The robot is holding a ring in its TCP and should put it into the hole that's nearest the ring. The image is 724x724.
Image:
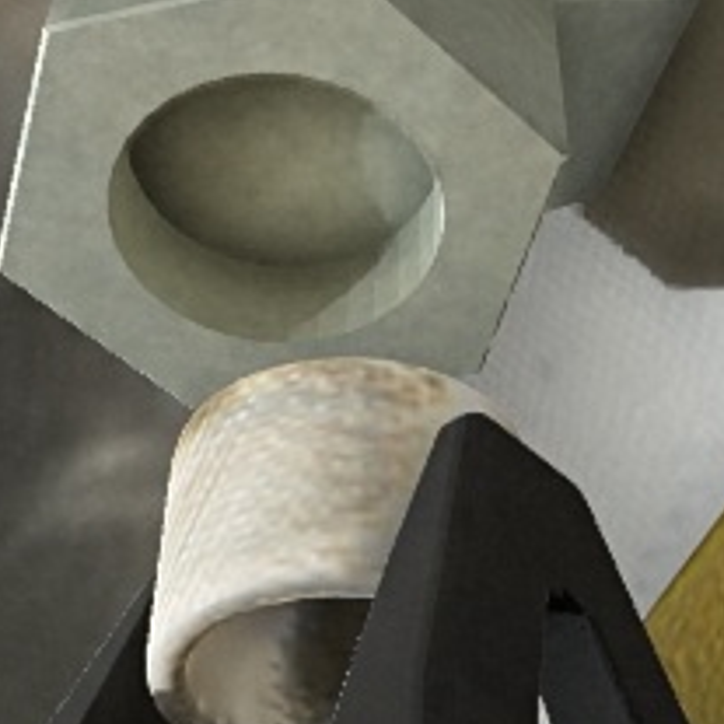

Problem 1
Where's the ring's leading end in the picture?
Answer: (352, 468)
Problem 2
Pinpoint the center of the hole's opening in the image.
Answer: (276, 214)
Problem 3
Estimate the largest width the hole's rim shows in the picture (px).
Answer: 337 px
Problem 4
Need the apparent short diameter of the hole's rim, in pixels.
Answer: 268 px
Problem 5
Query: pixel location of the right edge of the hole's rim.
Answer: (443, 227)
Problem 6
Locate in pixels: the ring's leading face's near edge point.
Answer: (366, 353)
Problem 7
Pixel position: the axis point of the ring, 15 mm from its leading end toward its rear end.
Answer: (345, 628)
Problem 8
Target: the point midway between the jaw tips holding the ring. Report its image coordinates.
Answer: (361, 524)
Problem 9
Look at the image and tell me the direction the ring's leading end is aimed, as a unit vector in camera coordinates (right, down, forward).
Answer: [-0.02, -0.67, 0.74]
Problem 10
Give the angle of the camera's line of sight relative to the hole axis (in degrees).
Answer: 37°
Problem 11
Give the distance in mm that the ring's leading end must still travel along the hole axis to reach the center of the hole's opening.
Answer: 31.5 mm
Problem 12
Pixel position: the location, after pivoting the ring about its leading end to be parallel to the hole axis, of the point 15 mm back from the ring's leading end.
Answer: (345, 609)
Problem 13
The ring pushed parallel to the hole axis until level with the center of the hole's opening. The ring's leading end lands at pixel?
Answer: (364, 236)
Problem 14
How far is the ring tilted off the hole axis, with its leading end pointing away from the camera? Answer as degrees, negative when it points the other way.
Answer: -9
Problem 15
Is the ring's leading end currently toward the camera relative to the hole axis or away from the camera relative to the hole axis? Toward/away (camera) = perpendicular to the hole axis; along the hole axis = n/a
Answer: away
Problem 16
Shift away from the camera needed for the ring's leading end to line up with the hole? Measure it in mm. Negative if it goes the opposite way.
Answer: -1.8
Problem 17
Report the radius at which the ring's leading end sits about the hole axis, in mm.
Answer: 8.8 mm
